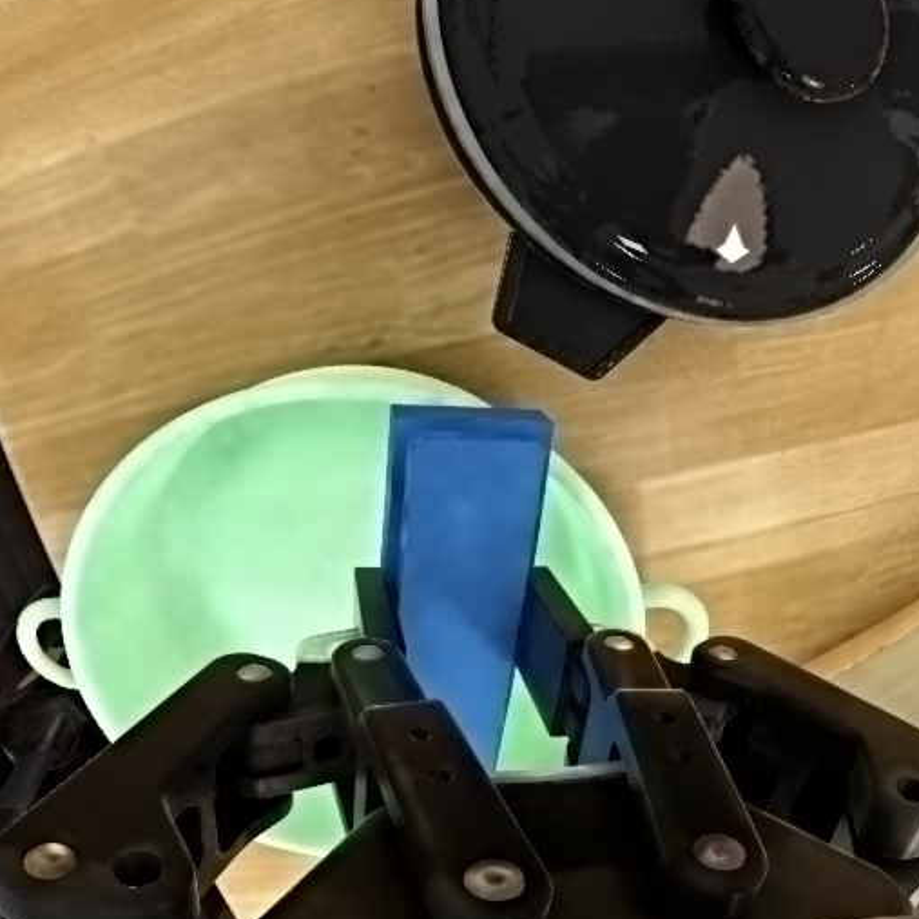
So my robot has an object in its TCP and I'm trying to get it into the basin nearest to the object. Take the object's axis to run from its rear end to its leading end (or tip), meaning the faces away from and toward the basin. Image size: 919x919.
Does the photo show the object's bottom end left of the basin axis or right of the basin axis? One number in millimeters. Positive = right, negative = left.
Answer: 23.7
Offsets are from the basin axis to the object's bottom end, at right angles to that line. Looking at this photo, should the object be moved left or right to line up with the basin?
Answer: It should be moved left.
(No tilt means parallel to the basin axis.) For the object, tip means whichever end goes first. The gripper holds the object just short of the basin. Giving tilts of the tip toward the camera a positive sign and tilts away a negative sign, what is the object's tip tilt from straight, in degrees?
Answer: -3°
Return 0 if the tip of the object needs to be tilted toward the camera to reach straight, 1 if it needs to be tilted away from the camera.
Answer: 0
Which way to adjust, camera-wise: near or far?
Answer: Far.
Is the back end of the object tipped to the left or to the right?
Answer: right
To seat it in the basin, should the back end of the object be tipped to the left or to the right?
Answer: left
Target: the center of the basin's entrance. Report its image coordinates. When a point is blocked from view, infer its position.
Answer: (343, 675)
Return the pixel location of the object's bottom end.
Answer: (446, 610)
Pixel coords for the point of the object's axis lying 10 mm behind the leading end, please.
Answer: (453, 633)
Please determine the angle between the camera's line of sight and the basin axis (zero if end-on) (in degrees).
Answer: 39 degrees
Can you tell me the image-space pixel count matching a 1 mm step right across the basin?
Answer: 3.9
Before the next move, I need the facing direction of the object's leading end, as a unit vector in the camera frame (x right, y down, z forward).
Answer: [-0.01, -0.36, 0.93]
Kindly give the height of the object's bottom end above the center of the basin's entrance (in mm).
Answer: 8.0 mm
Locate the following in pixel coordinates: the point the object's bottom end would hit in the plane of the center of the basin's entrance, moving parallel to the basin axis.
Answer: (445, 591)
